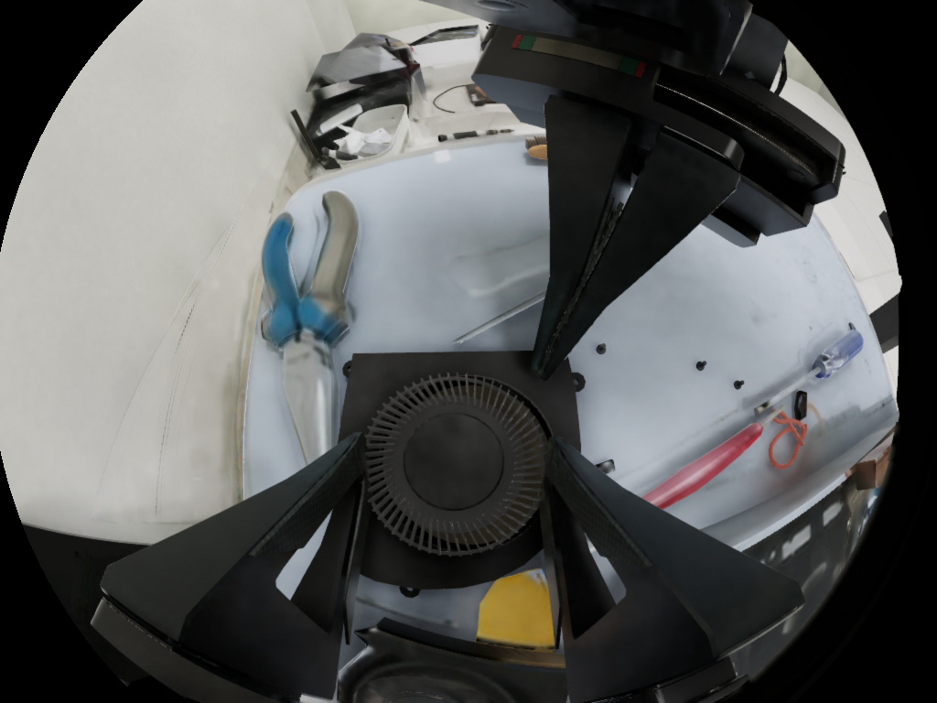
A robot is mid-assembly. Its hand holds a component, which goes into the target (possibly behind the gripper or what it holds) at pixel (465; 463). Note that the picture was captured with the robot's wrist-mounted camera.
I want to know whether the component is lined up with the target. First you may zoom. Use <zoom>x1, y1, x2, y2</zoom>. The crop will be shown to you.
<zoom>270, 290, 600, 620</zoom>
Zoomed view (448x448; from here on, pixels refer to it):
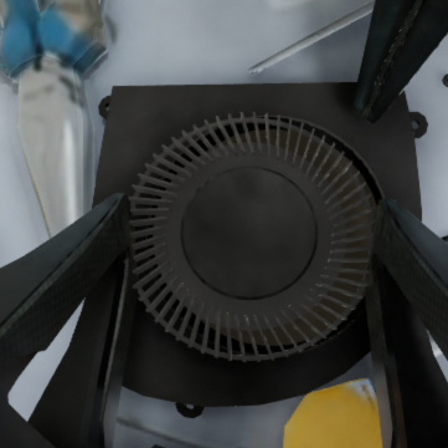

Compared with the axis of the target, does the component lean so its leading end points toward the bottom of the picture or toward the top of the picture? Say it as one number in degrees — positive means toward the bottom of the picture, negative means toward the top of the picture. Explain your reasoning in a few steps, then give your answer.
Leading end at (249, 234)
10 mm back along its center line: (248, 227)
If it were straight, that would be at (242, 232)
The difference has a component of 5.3 px toward the top of the picture
At about 4.65 px/mm, that's 5.3 / 4.65 = 1.1 mm
Its back end leans asin(1.1 / 10) = 6° that way, so its leading end points toward the bottom of the picture
=> 6

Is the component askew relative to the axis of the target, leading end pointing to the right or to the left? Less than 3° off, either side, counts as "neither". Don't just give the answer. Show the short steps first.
Leading end at (249, 234)
10 mm back along its center line: (248, 227)
If it were straight, that would be at (242, 232)
The difference has a component of 6.1 px to the right
At about 4.66 px/mm, that's 6.1 / 4.66 = 1.3 mm
Its back end leans asin(1.3 / 10) = 7° that way, so its leading end points to the left
=> left

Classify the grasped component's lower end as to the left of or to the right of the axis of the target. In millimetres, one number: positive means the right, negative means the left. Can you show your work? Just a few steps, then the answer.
Leading end at (249, 234), target at (265, 235)
Gap along the axis ≈ 5.9 mm
Pushed straight in, it lands at (253, 235)
Its miss has a component of 12.0 px to the left
Scale that way ≈ 4.04 px/mm
Offset = 12.0 / 4.04 = 3.0 mm
=> -3.0
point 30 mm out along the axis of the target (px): (245, 229)
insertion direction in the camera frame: [0.11, 0.36, 0.93]
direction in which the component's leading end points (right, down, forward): [-0.02, 0.47, 0.88]
